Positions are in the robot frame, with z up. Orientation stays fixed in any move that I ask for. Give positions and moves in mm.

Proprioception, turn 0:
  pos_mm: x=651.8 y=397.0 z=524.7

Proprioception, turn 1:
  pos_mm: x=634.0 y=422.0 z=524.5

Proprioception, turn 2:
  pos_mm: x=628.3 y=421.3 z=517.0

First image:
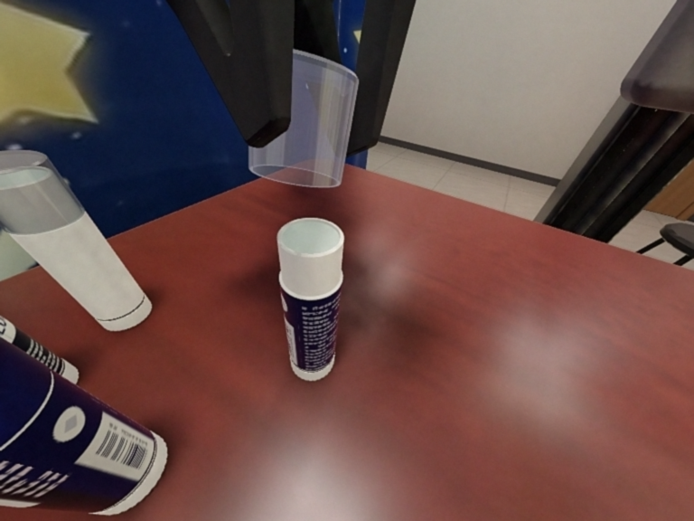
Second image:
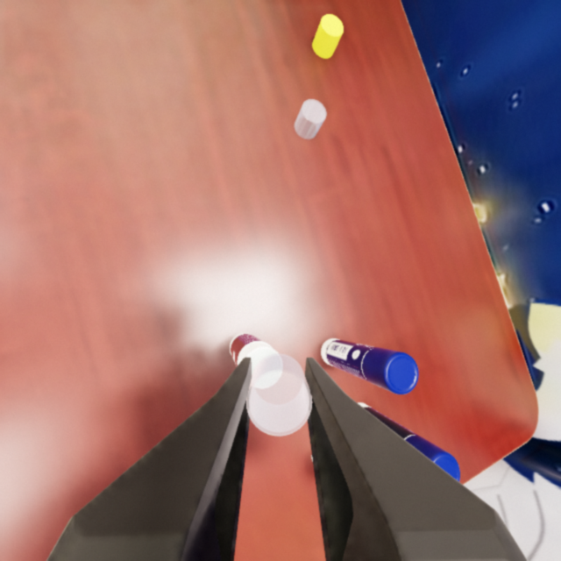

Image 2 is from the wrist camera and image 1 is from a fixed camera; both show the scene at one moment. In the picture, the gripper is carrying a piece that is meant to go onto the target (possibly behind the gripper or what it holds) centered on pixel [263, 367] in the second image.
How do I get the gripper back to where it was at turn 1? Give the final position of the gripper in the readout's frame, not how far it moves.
x=634.0 y=422.0 z=524.5
